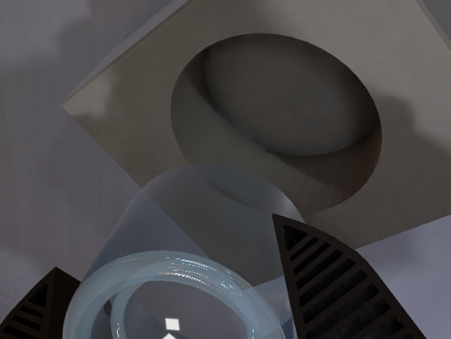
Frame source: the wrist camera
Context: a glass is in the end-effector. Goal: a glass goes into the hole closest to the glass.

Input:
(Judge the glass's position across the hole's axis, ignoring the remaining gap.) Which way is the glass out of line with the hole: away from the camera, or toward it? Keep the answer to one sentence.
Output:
It is out of line away from the camera.
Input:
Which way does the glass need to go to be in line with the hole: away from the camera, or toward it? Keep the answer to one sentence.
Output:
It needs to go toward the camera.
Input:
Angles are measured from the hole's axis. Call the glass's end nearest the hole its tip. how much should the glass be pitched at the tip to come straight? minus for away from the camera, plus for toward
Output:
+21°
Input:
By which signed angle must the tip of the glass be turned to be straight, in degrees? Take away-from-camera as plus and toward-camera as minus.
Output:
-21°
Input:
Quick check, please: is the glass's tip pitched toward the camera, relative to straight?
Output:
No
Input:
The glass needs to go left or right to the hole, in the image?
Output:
Right
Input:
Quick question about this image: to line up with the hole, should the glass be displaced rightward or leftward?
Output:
It should be displaced rightward.
